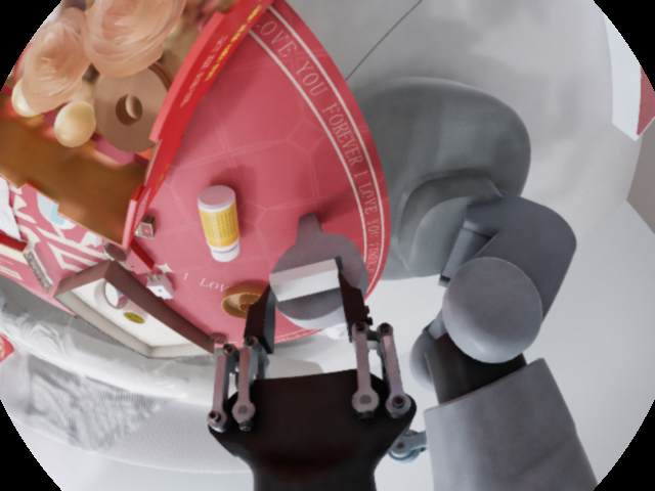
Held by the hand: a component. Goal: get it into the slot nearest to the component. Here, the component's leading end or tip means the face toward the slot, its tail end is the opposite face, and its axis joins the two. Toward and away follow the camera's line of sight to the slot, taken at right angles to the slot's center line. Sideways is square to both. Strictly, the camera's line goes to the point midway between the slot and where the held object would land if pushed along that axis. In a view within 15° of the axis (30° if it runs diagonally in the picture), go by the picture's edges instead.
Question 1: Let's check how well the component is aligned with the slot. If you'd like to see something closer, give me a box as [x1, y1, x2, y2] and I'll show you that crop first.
[250, 230, 380, 360]
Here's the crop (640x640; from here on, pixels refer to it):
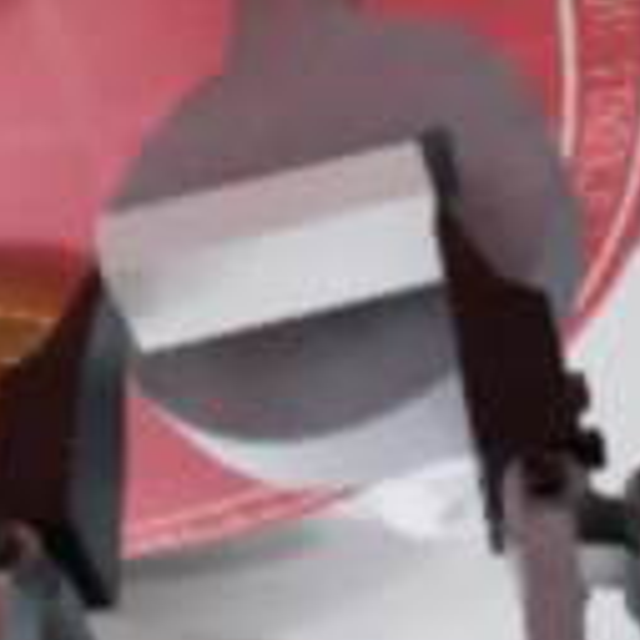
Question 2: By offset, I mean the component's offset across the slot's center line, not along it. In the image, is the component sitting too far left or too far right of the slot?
Left
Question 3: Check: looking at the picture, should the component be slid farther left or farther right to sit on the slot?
Farther right
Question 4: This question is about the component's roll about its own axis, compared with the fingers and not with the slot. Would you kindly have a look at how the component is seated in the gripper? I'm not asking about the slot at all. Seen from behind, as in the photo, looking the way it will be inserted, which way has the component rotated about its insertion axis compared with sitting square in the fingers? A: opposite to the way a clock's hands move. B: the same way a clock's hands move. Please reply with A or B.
A
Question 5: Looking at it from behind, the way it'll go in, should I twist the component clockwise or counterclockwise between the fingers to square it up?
clockwise
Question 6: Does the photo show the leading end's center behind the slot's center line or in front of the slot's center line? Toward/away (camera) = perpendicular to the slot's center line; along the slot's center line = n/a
in front
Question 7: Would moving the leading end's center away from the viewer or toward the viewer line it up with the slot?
away
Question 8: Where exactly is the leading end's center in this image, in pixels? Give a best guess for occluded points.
[288, 290]
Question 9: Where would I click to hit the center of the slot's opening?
[308, 206]
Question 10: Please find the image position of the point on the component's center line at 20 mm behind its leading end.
[263, 214]
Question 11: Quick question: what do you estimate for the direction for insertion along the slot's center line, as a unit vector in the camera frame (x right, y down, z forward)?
[0.35, 0.60, 0.72]
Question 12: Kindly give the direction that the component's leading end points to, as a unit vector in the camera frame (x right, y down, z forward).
[0.12, 0.69, 0.71]
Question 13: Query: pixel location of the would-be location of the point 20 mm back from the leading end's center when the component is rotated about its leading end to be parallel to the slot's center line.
[232, 227]
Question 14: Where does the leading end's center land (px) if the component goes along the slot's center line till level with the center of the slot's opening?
[304, 309]
